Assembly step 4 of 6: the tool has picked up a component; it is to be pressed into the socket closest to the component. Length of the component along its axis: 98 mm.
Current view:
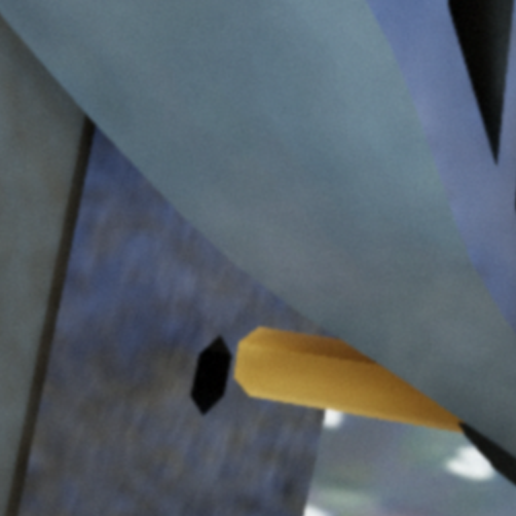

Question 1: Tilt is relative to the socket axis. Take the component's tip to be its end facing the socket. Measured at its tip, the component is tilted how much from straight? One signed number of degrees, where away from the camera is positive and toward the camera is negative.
+11°
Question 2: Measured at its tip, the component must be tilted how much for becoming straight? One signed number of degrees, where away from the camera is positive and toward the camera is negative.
-11°
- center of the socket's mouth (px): (211, 375)
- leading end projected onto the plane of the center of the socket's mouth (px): (210, 350)
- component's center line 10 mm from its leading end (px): (374, 381)
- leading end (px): (254, 361)
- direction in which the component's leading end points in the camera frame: [-0.76, -0.14, 0.64]
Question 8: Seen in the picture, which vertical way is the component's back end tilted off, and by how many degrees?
Up, 4°
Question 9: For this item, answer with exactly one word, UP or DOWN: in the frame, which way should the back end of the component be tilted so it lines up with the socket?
DOWN
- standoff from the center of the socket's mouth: 3.5 mm
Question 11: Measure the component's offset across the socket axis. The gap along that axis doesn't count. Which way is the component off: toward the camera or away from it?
Toward the camera, 1.2 mm.
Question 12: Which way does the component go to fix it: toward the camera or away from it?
Away from the camera, 1.2 mm.
